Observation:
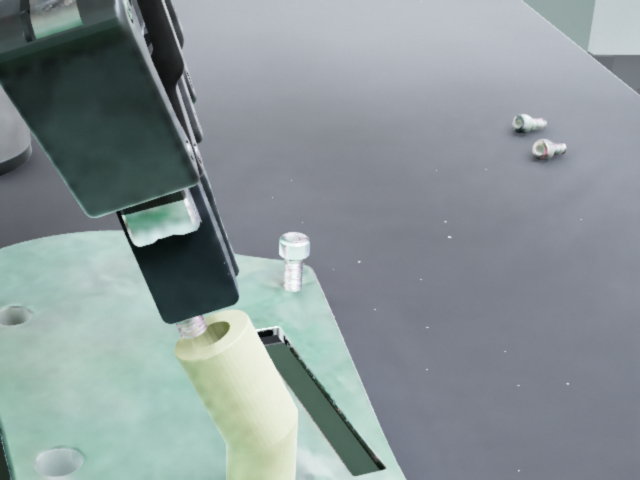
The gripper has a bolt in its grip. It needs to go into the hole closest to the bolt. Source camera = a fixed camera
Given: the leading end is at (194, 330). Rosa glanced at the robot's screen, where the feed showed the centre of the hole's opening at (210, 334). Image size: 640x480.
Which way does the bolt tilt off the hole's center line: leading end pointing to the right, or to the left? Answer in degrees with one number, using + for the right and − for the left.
-5
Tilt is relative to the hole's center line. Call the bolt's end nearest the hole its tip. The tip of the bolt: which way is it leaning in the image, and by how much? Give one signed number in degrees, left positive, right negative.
5°
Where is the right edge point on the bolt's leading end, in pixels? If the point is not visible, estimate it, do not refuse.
(207, 324)
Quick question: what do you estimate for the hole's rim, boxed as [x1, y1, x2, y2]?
[191, 321, 230, 347]
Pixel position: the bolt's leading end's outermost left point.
(181, 336)
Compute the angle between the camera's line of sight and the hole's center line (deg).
64
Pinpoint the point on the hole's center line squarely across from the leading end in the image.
(205, 324)
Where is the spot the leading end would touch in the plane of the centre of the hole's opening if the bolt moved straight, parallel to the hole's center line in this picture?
(199, 340)
